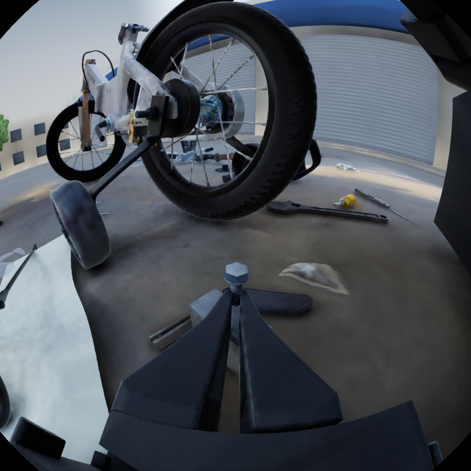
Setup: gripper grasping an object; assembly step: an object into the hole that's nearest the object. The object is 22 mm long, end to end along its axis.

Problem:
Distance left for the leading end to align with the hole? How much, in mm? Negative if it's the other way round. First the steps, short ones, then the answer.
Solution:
Leading end at (235, 302), hole at (238, 333)
Gap along the axis ≈ 16.6 mm
Pushed straight in, it lands at (235, 322)
Its miss has a component of 2.8 px left
Scale that way ≈ 1.79 px/mm
Offset = 2.8 / 1.79 = 1.6 mm
So: -1.6
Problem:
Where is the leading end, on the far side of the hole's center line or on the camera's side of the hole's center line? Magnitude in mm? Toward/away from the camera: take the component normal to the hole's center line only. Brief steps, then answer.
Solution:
Leading end at (235, 302), hole at (238, 333)
Gap along the axis ≈ 16.6 mm
Pushed straight in, it lands at (235, 322)
Its miss has a component of 11.1 px away from the camera
Scale that way ≈ 1.37 px/mm
Offset = 11.1 / 1.37 = 8.1 mm
So: Far side, 8.1 mm
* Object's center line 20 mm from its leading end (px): (236, 271)
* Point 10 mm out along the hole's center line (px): (238, 322)
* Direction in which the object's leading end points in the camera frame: [-0.02, 0.89, 0.45]
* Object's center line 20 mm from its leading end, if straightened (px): (236, 272)
